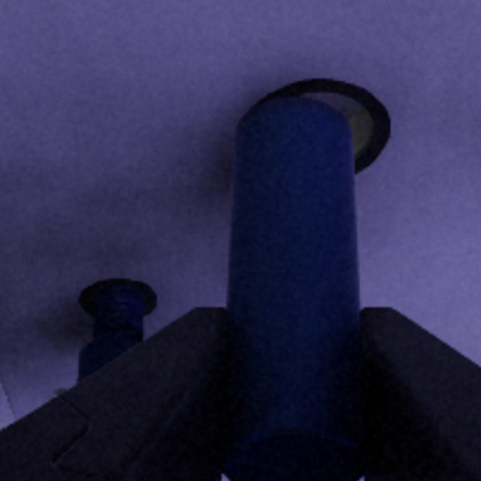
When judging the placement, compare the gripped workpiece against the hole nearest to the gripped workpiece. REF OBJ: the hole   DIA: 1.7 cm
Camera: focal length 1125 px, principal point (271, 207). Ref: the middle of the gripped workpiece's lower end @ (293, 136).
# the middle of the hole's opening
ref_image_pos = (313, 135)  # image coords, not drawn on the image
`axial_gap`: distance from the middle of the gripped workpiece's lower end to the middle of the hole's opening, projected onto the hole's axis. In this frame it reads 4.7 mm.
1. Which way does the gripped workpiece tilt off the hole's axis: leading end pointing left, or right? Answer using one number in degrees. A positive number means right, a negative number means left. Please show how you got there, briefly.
Leading end at (293, 136)
30 mm back along its center line: (292, 318)
If it were straight, that would be at (316, 320)
The difference has a component of 23.6 px left
At about 8.4 px/mm, that's 23.6 / 8.4 = 2.8 mm
Its back end leans asin(2.8 / 30) = 5° that way, so its leading end points right
Final answer: 5

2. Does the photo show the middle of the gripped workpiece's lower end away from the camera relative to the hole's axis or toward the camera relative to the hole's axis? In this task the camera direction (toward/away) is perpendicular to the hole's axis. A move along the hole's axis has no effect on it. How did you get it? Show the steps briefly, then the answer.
Leading end at (293, 136), hole at (313, 135)
Gap along the axis ≈ 4.7 mm
Pushed straight in, it lands at (290, 111)
Its miss has a component of 26.2 px toward the camera
Scale that way ≈ 4.89 px/mm
Offset = 26.2 / 4.89 = 5.4 mm
Final answer: Toward
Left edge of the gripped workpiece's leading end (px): (234, 140)
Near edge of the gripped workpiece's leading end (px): (287, 93)
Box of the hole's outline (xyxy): [253, 92, 372, 174]
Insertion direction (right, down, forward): [-0.08, -0.77, 0.63]
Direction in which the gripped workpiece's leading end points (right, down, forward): [0.02, -0.76, 0.65]
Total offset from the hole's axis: 6.1 mm
